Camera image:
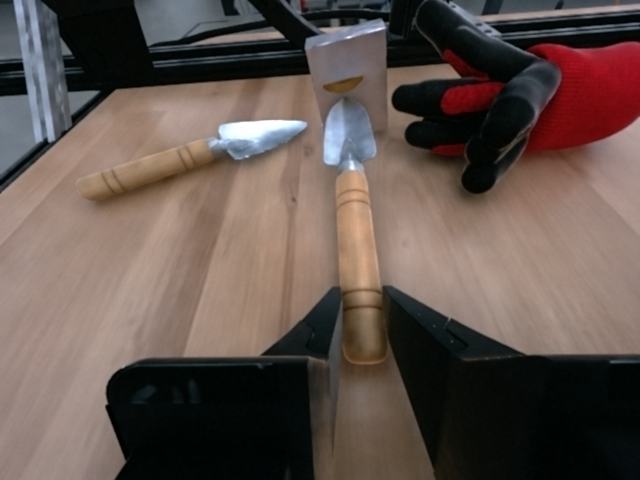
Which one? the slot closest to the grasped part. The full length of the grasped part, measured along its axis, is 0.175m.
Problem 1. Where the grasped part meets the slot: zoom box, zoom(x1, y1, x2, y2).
zoom(280, 40, 410, 170)
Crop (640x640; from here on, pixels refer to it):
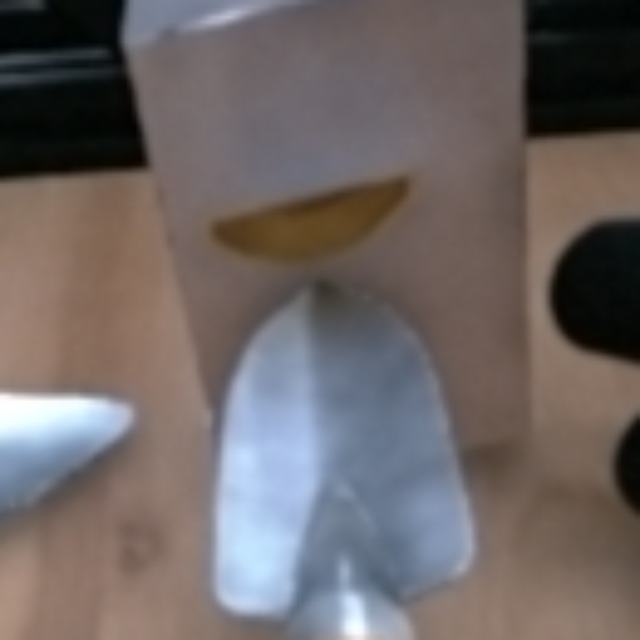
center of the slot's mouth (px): (312, 230)
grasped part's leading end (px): (317, 280)
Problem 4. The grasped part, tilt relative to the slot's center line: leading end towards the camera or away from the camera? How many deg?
7.1° towards
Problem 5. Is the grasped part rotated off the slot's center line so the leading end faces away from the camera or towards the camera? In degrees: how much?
7.1° towards
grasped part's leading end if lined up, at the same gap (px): (312, 234)
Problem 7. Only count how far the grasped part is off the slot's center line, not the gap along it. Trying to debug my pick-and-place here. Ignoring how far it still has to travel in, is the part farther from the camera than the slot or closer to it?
Farther
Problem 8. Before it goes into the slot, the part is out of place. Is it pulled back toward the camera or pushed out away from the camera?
Pushed out
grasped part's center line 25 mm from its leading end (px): (325, 385)
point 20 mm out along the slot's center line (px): (319, 292)
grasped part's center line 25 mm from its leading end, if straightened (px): (327, 363)
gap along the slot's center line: 1.4 mm
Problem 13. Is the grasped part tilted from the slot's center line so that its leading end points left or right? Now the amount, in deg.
1.3° right
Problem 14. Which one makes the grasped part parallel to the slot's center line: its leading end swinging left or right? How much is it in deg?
1.3° left
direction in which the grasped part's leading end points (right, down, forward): [0.00, -0.86, 0.52]
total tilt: 7.2°
